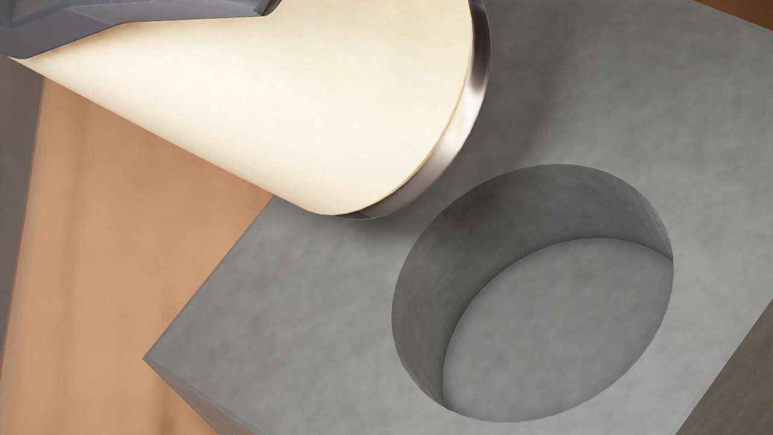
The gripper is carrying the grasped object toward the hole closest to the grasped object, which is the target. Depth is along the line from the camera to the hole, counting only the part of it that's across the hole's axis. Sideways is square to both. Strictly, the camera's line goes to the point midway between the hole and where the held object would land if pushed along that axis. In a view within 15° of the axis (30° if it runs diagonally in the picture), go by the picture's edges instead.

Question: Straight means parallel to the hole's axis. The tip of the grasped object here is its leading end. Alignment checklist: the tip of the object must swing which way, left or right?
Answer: left
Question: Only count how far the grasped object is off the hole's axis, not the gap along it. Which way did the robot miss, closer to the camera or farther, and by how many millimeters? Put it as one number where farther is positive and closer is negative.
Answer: +30.9 mm
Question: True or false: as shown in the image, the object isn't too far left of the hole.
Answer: False
